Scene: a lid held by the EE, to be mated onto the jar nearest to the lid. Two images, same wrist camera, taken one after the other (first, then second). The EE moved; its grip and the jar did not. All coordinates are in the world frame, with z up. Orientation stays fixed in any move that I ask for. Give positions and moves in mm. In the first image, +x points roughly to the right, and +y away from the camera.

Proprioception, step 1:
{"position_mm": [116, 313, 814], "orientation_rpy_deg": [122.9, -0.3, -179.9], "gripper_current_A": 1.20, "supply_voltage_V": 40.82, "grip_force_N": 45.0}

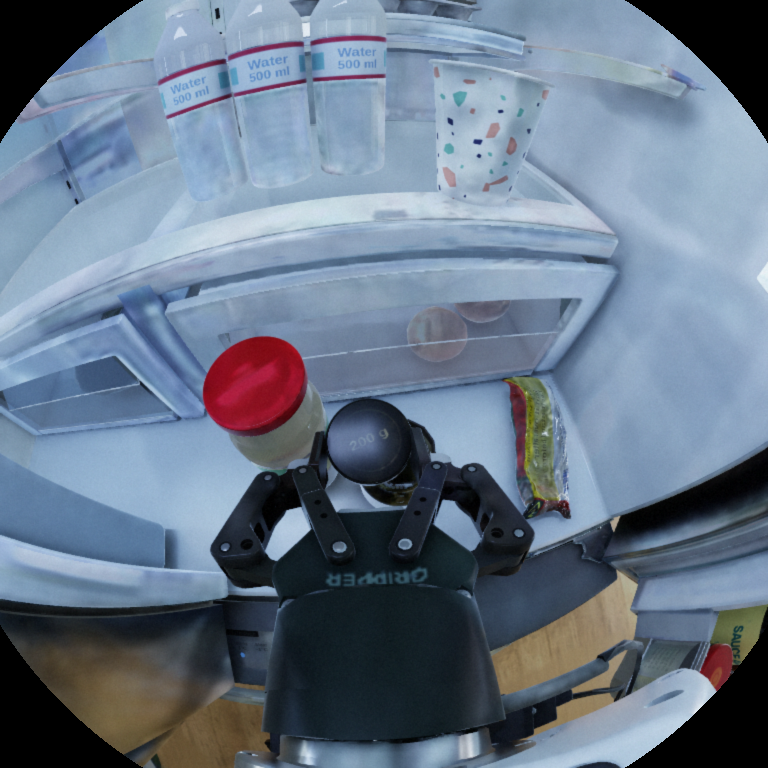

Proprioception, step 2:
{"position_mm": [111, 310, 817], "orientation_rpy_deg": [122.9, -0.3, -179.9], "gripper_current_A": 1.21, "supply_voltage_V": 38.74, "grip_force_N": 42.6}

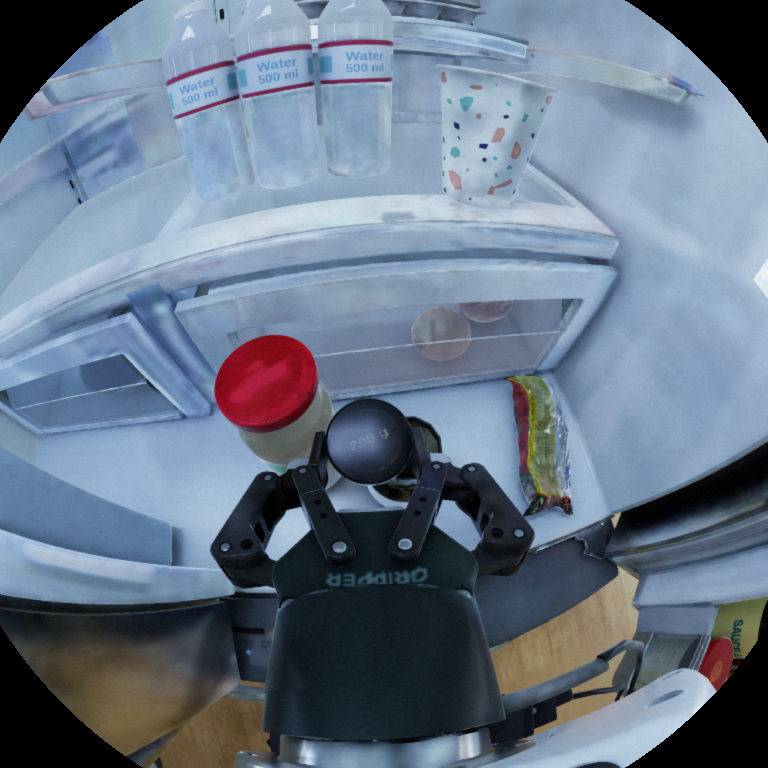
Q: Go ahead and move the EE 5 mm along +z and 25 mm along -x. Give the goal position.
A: [86, 310, 822]
